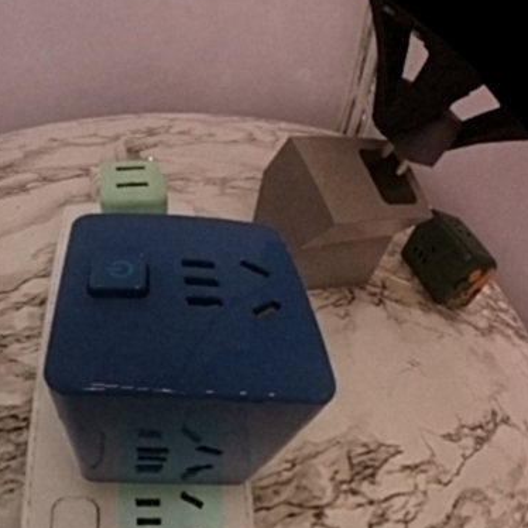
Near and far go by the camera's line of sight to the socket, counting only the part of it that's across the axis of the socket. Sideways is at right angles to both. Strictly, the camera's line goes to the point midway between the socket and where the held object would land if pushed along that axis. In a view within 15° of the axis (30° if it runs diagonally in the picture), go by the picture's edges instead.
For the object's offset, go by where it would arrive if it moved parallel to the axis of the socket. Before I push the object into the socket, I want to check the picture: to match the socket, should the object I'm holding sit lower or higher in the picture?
lower

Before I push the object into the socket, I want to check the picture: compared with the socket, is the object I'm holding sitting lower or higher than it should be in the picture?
higher

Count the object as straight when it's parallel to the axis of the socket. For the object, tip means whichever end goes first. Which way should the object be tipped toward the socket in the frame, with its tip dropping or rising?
rising

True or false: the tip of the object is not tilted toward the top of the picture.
True

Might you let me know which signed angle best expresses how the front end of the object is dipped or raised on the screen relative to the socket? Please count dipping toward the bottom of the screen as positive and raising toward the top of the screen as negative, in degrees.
+14°
